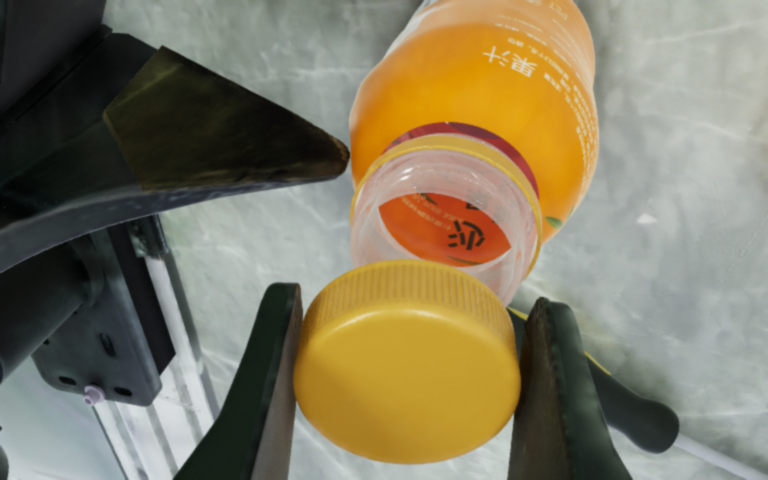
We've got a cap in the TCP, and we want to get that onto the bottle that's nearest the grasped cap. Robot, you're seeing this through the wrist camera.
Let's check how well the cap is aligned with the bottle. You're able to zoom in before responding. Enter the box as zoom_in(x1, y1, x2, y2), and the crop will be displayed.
zoom_in(150, 80, 530, 460)
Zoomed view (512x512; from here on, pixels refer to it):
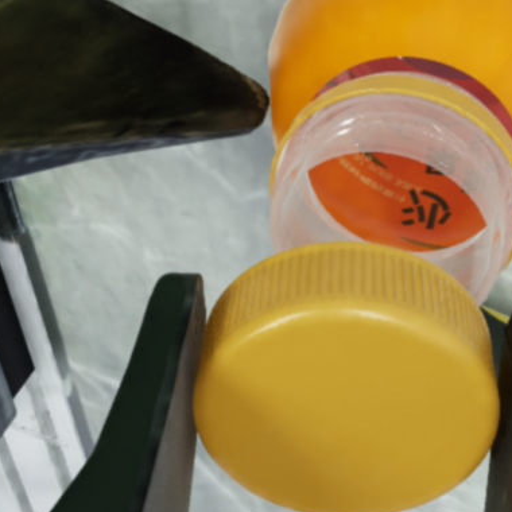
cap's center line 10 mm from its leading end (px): [345, 410]
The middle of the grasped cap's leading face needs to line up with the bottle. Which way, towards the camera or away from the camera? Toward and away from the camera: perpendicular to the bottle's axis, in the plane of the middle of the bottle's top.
towards
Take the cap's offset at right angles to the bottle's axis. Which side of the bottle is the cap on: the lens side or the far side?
the far side
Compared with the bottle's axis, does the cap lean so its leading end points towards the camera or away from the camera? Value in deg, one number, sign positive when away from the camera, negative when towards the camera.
4
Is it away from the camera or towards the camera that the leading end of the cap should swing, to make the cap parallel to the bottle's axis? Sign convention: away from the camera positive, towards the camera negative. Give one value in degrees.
-4
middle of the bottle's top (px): [381, 246]
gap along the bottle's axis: 12.8 mm
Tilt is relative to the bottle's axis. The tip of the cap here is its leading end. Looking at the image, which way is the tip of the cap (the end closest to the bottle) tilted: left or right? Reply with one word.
left
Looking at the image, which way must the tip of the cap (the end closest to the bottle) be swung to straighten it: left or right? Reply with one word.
right
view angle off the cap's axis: 43°
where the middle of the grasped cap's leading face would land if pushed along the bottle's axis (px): [364, 299]
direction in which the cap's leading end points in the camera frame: [0.04, -0.56, 0.83]
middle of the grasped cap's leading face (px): [346, 356]
